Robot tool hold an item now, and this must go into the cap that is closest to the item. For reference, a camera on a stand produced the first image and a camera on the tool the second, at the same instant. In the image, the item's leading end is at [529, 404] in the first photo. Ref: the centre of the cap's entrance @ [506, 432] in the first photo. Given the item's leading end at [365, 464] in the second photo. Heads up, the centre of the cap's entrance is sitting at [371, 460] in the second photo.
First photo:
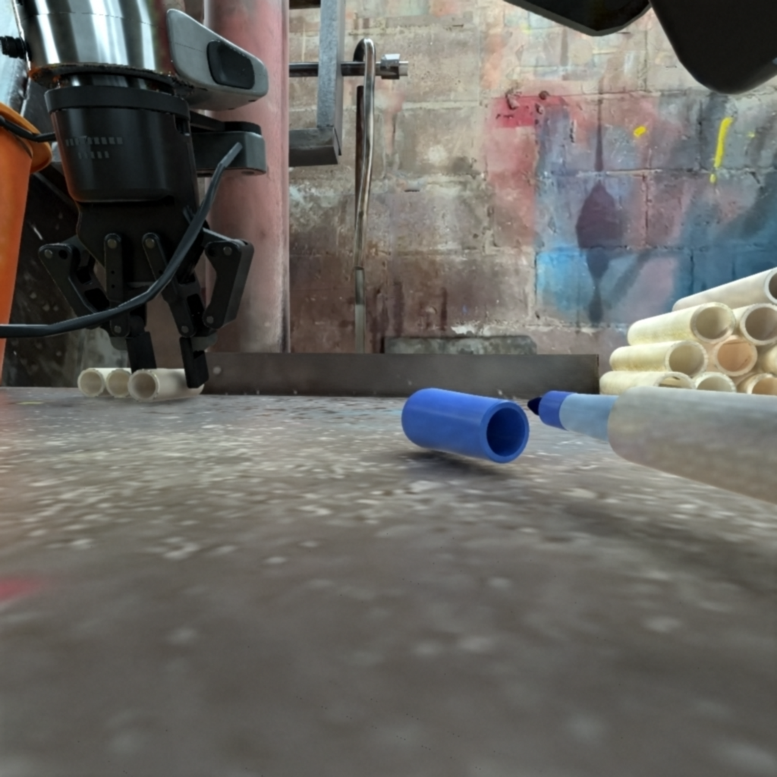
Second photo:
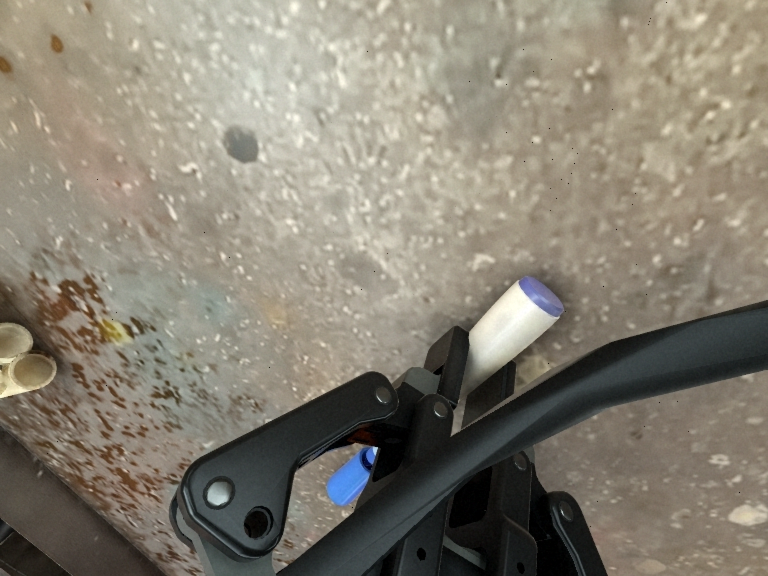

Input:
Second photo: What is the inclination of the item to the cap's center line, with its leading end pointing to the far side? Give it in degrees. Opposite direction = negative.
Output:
-4
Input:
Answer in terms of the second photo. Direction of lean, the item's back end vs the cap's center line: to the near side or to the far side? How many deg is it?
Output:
4° to the far side
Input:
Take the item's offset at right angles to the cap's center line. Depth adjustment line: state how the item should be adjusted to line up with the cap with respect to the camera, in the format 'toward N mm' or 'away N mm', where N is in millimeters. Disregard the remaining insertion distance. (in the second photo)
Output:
away 7.6 mm
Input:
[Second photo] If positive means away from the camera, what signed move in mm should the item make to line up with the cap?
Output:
+7.6 mm
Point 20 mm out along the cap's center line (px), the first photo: [574, 444]
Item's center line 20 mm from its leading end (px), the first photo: [600, 417]
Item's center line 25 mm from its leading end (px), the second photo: [392, 438]
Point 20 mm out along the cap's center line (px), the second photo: [390, 441]
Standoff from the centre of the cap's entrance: 3.5 mm
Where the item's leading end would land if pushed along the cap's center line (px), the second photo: [362, 467]
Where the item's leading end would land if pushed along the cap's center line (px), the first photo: [519, 403]
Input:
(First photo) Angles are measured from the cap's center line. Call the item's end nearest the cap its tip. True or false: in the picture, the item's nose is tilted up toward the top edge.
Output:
True
